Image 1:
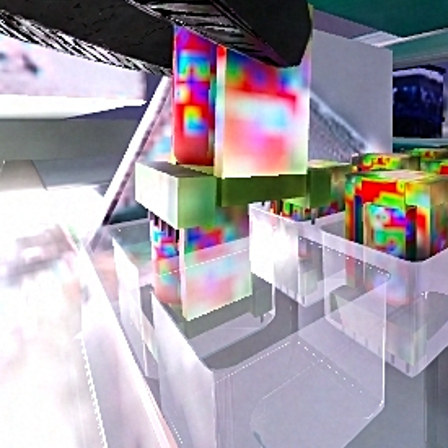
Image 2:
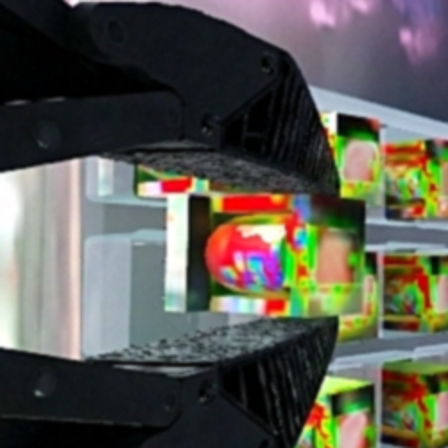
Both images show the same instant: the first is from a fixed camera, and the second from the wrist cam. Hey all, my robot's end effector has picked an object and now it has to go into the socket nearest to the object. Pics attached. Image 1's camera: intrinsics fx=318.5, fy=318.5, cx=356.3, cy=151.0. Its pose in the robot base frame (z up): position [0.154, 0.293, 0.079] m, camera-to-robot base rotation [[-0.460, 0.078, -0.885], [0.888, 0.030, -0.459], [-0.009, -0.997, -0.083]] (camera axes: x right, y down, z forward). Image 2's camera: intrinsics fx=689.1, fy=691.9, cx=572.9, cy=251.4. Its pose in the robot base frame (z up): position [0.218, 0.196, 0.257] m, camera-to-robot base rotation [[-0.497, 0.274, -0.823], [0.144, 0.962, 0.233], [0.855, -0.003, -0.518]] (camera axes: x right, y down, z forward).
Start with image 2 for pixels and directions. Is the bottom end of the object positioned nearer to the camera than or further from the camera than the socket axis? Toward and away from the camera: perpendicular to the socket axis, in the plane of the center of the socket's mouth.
Nearer
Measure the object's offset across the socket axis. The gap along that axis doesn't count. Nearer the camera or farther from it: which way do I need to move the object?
Farther from it.
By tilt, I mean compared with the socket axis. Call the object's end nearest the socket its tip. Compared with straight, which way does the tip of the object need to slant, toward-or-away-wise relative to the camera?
Away from the camera
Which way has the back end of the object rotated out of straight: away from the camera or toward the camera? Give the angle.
Away from the camera, 4°
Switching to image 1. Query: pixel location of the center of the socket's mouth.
(269, 276)
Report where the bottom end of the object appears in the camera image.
(233, 222)
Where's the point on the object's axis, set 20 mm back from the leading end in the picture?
(236, 141)
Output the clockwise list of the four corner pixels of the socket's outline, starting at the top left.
(143, 278), (294, 233), (396, 275), (213, 376)
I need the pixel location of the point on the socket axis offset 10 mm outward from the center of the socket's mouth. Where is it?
(268, 233)
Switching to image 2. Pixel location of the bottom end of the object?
(212, 253)
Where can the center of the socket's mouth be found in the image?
(198, 296)
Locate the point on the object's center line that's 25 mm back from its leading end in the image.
(269, 254)
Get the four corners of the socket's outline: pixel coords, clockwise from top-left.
(132, 228), (258, 235), (256, 355), (128, 369)
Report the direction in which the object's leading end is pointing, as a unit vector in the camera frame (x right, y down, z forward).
[-0.89, -0.01, 0.46]
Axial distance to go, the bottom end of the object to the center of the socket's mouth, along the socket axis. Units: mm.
10.2 mm
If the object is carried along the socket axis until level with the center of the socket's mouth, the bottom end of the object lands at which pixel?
(193, 253)
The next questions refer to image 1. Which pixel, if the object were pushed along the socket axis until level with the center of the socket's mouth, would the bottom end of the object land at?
(235, 262)
